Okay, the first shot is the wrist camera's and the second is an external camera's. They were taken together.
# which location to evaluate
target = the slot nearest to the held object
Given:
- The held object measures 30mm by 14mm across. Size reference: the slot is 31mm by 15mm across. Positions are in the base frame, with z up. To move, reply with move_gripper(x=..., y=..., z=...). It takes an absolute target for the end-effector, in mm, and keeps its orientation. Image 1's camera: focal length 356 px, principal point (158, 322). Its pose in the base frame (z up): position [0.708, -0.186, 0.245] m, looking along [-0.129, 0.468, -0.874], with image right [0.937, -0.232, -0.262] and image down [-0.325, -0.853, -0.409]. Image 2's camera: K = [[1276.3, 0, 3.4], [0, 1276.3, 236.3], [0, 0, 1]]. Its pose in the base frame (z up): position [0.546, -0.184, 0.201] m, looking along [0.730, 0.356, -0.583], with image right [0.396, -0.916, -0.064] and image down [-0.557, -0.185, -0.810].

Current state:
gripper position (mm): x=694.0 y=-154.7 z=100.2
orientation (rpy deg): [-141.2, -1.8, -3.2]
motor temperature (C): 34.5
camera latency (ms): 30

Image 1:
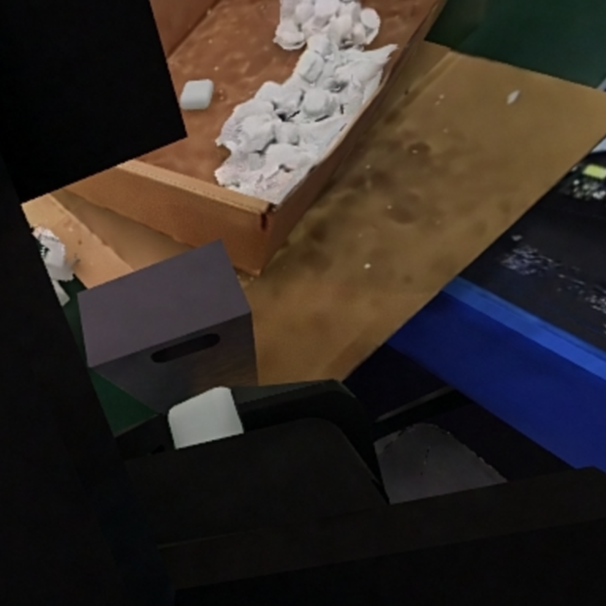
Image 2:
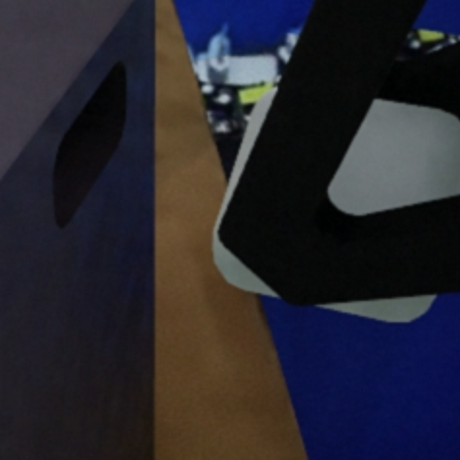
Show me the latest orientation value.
[-141.2, -1.8, -3.2]
